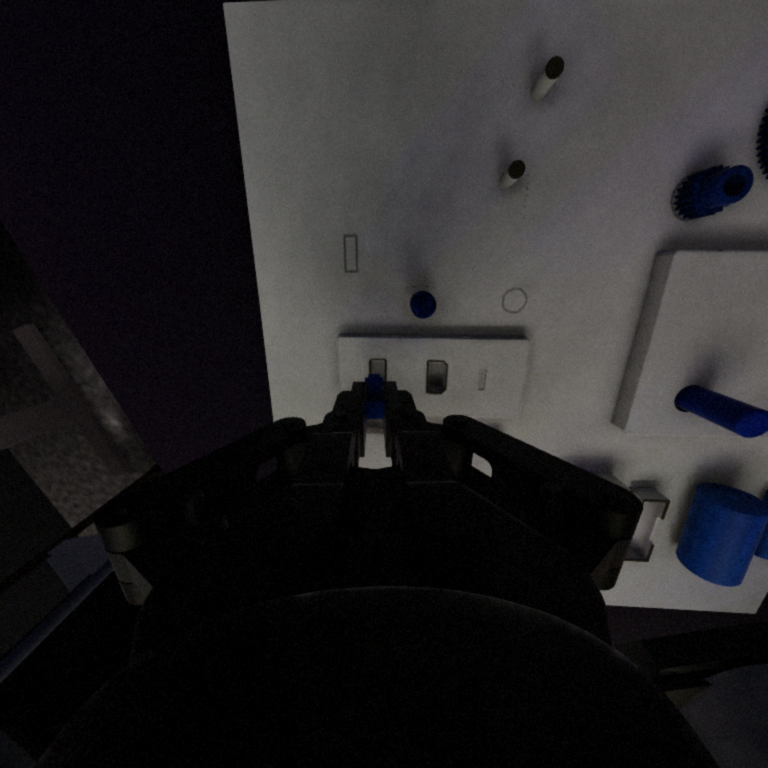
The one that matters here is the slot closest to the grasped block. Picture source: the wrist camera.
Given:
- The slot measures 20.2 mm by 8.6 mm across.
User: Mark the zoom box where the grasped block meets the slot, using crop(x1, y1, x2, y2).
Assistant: crop(310, 350, 410, 450)
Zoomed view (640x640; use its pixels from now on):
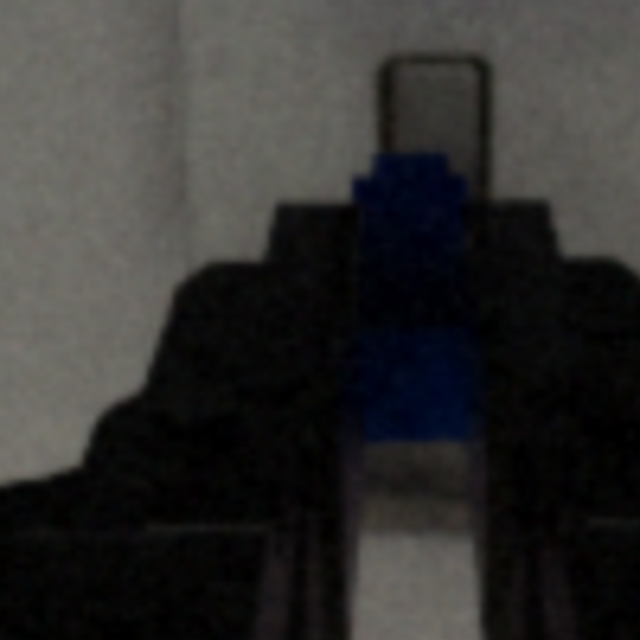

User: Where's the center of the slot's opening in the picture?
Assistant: (435, 165)

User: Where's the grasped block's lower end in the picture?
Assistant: (416, 246)

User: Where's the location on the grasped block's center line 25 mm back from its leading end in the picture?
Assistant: (421, 379)

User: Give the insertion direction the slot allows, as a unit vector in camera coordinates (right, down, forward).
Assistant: [0.06, -0.32, 0.95]

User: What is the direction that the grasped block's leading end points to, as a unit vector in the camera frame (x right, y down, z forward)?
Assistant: [-0.04, -0.39, 0.92]

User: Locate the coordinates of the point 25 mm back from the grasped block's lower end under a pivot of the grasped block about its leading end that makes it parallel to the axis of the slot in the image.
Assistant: (389, 356)

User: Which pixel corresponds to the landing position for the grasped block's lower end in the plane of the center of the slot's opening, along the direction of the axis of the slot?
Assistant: (436, 166)

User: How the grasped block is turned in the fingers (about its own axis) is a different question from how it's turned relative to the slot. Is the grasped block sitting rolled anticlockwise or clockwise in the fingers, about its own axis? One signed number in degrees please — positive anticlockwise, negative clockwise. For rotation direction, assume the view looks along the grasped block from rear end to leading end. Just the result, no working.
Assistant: 3

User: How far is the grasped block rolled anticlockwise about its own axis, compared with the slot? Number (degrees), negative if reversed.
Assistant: 3

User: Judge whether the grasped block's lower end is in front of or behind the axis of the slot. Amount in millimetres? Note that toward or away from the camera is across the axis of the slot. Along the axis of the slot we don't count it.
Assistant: 0 mm
